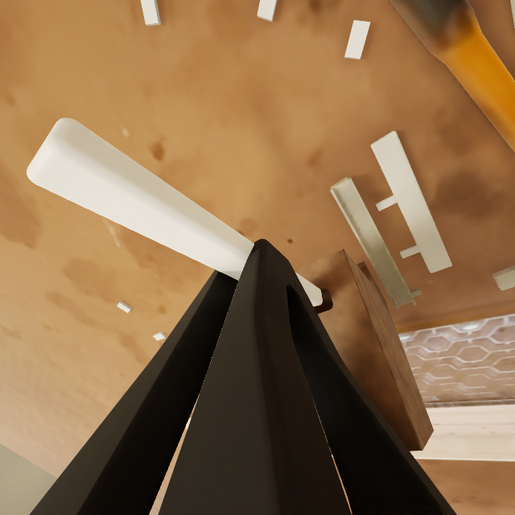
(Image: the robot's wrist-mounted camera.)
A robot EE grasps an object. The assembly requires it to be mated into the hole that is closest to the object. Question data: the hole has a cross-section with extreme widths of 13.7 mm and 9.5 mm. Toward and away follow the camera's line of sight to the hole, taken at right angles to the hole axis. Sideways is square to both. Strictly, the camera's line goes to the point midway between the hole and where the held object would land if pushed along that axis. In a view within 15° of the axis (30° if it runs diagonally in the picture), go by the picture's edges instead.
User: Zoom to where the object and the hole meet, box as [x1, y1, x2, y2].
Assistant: [260, 240, 360, 340]
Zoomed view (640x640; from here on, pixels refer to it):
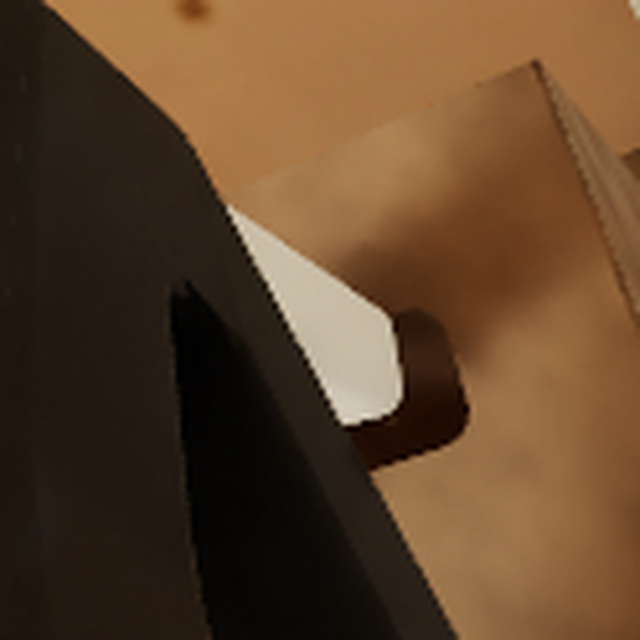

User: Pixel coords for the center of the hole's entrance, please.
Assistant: x=358, y=400

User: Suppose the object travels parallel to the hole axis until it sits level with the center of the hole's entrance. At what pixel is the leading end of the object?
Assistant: x=332, y=386

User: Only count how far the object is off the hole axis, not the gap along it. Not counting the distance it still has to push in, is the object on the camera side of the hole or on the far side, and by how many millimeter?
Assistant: On the far side, 2.1 mm.

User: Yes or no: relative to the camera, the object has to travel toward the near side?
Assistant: Yes

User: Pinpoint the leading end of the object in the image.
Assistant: x=323, y=381

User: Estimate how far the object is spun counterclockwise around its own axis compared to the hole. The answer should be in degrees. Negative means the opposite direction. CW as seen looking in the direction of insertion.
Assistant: -6

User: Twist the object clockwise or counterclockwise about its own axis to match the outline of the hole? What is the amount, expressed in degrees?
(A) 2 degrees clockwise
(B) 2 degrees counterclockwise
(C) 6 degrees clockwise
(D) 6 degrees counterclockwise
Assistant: D

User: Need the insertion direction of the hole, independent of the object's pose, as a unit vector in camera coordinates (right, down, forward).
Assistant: [0.59, 0.39, 0.71]

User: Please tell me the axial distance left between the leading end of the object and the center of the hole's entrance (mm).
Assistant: 1.4 mm

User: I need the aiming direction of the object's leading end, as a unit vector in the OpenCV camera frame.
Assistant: [0.59, 0.38, 0.71]
